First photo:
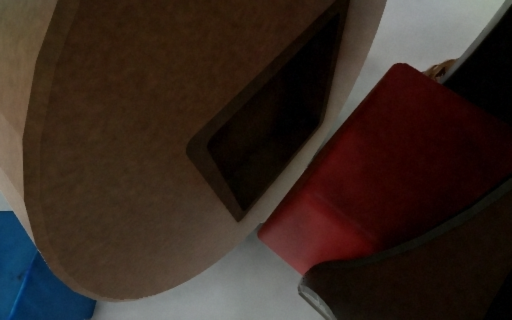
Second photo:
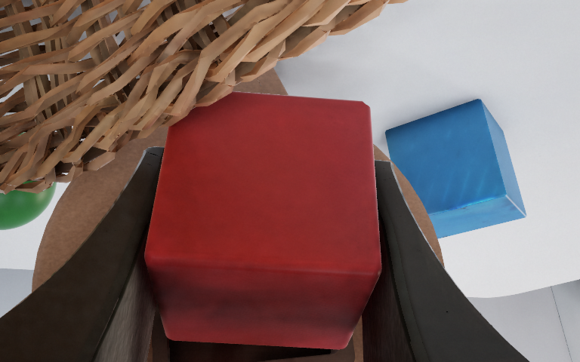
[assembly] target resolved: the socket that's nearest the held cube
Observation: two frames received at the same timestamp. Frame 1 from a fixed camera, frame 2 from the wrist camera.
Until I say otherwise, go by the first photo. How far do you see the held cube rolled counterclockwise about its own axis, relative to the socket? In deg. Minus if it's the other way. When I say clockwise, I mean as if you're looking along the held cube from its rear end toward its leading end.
-9
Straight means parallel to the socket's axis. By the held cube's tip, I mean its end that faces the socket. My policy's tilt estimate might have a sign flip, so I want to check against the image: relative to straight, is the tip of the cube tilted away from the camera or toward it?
The tip is tilted toward the camera.
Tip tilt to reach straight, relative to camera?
12° away from the camera.
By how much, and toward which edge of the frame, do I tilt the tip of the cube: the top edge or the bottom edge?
5° toward the bottom edge
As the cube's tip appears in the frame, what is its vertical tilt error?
Tip tilted up
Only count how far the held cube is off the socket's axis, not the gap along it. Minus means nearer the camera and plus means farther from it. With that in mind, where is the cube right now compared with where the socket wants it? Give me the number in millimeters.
-2 mm
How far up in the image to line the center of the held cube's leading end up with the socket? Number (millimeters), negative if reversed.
2
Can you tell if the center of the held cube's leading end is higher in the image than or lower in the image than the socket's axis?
lower
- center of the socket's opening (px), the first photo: (283,130)
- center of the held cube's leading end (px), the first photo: (316,158)
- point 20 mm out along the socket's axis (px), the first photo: (336,162)
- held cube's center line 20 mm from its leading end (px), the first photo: (371,200)
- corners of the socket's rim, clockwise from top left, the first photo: (204,143), (341,8), (319,124), (243,212)
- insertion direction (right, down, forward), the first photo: [-0.76, -0.53, 0.37]
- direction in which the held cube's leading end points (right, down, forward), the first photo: [-0.77, -0.61, 0.15]
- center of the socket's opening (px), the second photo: (249,275)
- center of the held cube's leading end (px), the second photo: (261,265)
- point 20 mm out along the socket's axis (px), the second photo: (253,260)
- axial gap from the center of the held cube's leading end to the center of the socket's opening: 15 mm
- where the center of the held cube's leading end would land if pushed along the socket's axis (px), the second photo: (257,276)
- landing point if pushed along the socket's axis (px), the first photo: (278,135)
